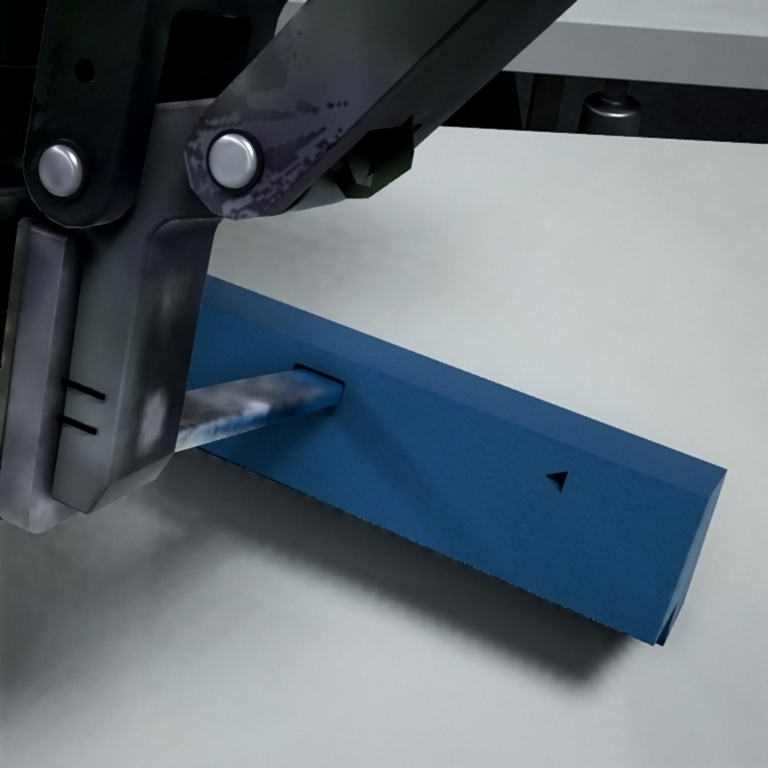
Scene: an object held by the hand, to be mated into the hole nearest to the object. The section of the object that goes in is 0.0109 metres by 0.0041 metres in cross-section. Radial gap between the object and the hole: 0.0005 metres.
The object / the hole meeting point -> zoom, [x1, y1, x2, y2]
[220, 290, 400, 470]
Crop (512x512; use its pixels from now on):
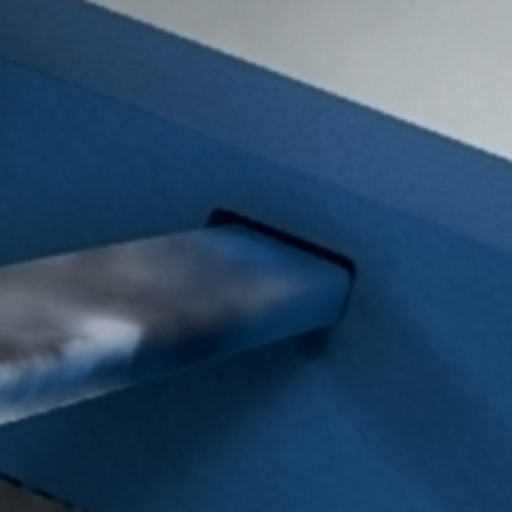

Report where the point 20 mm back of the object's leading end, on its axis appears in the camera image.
x=147, y=309

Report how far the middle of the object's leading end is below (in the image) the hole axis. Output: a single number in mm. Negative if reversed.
0.5

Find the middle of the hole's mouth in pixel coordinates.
x=275, y=266

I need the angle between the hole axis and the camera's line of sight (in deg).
27

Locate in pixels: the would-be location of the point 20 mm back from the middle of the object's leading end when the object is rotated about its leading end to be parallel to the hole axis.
x=148, y=304

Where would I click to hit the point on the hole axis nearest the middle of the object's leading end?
x=264, y=268

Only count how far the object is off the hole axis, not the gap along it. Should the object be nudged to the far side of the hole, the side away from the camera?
Yes

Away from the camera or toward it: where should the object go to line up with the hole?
Away from it

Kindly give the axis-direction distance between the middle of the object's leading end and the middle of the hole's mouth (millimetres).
1.7

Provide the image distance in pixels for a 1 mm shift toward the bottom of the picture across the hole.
14.5

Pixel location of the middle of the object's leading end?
x=287, y=271

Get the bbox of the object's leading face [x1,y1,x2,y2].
[216, 218, 359, 325]

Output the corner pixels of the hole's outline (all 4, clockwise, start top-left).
x=211, y=203, x=359, y=261, x=339, y=329, x=192, y=270
